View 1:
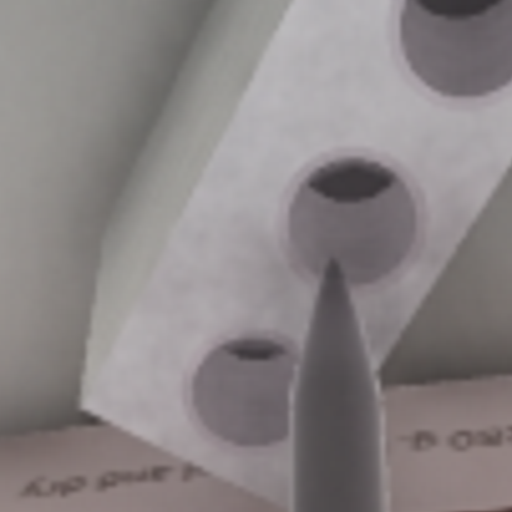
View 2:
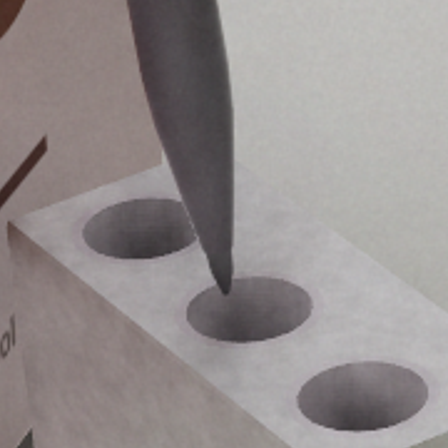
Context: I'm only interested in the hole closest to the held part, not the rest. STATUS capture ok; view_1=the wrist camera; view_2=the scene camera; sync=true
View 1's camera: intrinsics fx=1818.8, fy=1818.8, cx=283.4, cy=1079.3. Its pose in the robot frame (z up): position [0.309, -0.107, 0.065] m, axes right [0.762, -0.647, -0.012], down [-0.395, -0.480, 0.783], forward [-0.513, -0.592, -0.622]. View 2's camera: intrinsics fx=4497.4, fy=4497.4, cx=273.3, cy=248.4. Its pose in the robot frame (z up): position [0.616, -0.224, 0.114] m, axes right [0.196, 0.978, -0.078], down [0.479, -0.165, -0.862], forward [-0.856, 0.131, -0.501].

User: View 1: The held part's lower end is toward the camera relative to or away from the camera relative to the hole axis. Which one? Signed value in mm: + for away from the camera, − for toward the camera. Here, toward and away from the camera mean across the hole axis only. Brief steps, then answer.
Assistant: View 1: leading end at (332, 260), hole at (352, 224)
View 2: leading end at (226, 293), hole at (249, 309)
Let g be the gap along the axis, d the offset away from view 1's camera, and s the offset to the right in view 1
s ≈ -1.8 mm
In view 1 it looks 3.0 mm out along the axis: 0.44 g + 0.9 d + 0.01 s = 3.0
In view 2 it looks 1.7 mm out along the axis: 0.86 g + 0.25 d - 0.44 s = 1.7
Solving: g = 0.1 mm, d = 3.3 mm
Answer: 3.3
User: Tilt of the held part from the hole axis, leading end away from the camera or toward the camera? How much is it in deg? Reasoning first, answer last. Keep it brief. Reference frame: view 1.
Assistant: Leading end at (332, 260)
30 mm back along its center line: (336, 467)
If it were straight, that would be at (334, 442)
The difference has a component of 25.6 px away from the camera
At about 10.65 px/mm, that's 25.6 / 10.65 = 2.4 mm
Its tail end leans asin(2.4 / 30) = 5° that way, so its leading end points toward the camera
Answer: toward, 5°
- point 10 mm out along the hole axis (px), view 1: (353, 279)
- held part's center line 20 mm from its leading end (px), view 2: (192, 104)
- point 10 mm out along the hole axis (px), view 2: (240, 216)
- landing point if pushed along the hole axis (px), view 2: (226, 293)
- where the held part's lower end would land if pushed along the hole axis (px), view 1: (332, 260)
